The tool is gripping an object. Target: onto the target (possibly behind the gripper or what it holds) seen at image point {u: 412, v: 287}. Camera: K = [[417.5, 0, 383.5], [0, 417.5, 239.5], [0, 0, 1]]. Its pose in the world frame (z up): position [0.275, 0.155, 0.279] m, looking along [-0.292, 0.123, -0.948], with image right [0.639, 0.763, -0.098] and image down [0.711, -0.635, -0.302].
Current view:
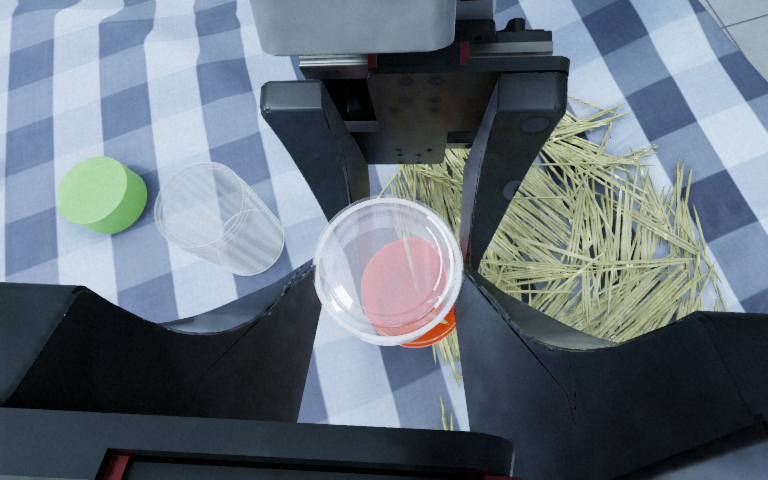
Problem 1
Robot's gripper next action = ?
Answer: Swing the object's upper end 4.9 deg to the left, pivoting on its bottom. Move the object 9.4 mm to the right. Then push it straight on.
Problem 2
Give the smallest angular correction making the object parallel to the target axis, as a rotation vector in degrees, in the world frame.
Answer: [4, -3, 0]
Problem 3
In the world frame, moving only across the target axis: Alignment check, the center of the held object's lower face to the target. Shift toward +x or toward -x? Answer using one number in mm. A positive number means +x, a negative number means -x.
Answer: 5.8
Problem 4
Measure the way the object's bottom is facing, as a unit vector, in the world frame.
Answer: [-0.06, -0.06, -1.00]
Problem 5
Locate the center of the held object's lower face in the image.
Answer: (388, 282)
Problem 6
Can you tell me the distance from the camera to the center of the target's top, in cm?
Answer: 17.7 cm
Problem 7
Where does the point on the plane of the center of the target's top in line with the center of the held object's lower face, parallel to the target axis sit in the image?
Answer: (390, 288)
